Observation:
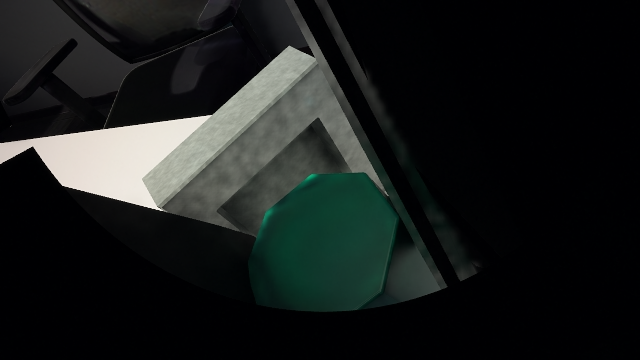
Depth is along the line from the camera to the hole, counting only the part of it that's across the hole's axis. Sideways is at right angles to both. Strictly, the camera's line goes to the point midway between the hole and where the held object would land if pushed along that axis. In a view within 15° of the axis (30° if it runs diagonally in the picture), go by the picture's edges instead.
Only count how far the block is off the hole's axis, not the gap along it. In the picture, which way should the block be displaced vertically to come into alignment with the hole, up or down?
Down
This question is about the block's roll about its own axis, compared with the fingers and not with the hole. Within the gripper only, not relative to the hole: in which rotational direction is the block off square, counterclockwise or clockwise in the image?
Counterclockwise
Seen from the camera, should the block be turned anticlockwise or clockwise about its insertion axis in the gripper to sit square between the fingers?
Clockwise
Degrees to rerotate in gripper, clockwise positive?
+8°
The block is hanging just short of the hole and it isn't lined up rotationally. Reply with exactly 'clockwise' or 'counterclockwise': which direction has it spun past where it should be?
counterclockwise
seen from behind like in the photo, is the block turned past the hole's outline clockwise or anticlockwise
anticlockwise
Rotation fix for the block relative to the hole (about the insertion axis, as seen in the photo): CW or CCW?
CW
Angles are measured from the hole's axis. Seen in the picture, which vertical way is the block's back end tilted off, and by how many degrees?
Down, 14°
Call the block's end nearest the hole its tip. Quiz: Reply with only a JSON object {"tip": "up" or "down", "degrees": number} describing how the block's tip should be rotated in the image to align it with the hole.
{"tip": "down", "degrees": 14}
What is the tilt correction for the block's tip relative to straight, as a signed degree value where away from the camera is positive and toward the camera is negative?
-3°
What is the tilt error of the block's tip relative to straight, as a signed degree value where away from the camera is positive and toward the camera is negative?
+3°
